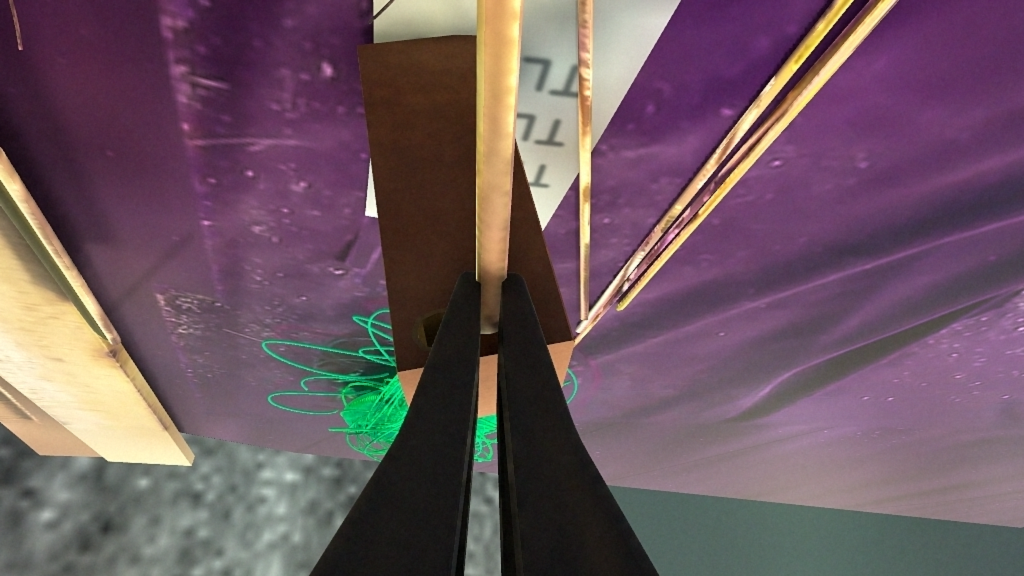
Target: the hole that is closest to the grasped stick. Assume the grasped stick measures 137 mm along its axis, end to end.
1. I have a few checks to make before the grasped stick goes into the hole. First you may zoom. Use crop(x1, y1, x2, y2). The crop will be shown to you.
crop(390, 230, 610, 450)
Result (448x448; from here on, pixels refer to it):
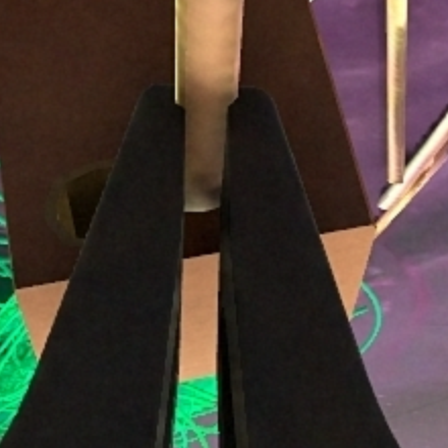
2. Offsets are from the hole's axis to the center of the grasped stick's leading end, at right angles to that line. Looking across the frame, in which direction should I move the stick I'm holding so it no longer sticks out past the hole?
To the left.
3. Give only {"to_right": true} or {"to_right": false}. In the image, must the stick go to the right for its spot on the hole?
{"to_right": false}
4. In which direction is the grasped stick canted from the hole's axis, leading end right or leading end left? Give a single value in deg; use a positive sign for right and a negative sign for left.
-1
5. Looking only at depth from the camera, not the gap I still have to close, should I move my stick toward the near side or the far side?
Toward the far side.
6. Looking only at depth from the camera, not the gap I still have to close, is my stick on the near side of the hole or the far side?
It's on the near side.
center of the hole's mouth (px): (109, 202)
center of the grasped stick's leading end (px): (203, 197)
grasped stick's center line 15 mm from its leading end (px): (206, 112)
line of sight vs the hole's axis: 27°
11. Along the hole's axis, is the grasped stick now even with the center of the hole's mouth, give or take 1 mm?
no
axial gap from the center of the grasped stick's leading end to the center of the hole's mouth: 3.7 mm
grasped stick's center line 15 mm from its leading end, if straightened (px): (203, 110)
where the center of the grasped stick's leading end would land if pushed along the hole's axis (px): (203, 215)
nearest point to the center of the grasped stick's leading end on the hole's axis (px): (106, 184)
